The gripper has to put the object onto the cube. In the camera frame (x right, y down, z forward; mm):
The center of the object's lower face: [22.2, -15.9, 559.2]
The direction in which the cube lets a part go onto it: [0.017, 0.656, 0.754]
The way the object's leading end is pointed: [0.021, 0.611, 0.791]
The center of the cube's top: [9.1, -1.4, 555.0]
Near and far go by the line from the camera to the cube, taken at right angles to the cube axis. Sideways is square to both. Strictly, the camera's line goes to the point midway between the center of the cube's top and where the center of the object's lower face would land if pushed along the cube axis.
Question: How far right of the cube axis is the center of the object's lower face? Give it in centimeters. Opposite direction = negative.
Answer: 1.29
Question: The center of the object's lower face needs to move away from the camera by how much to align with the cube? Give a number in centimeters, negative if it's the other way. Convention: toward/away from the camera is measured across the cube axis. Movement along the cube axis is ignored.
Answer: -1.40
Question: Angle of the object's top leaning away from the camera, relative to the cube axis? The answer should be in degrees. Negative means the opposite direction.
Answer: -3
